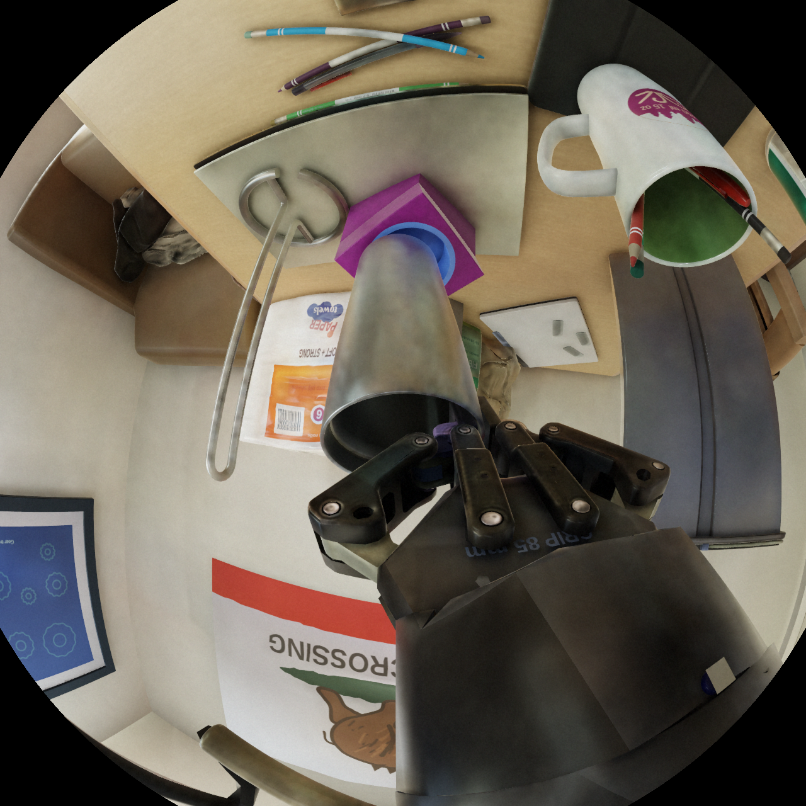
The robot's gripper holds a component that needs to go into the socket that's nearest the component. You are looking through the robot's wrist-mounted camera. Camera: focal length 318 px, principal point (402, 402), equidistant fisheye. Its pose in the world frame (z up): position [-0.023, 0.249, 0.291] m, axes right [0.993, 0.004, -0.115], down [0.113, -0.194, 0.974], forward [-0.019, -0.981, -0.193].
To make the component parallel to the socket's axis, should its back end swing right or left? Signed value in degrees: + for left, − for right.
0
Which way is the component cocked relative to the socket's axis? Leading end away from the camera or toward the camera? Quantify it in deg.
Away, 2 degrees
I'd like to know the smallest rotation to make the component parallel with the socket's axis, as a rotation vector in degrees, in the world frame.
[2, 0, -1]
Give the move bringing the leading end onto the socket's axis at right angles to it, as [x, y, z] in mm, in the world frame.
[12.6, 0.5, -2.2]
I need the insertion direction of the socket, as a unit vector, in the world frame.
[-0.13, -0.46, -0.88]
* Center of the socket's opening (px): (410, 263)
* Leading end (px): (397, 269)
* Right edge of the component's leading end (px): (436, 266)
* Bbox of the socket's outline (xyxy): [371, 227, 449, 295]
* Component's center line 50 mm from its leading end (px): (398, 295)
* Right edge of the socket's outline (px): (449, 261)
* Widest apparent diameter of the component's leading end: 78 px
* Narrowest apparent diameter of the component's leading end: 68 px
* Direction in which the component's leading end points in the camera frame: [-0.03, -0.76, 0.65]
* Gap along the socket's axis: 11.4 mm
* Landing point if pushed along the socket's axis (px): (397, 264)
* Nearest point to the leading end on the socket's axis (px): (411, 268)
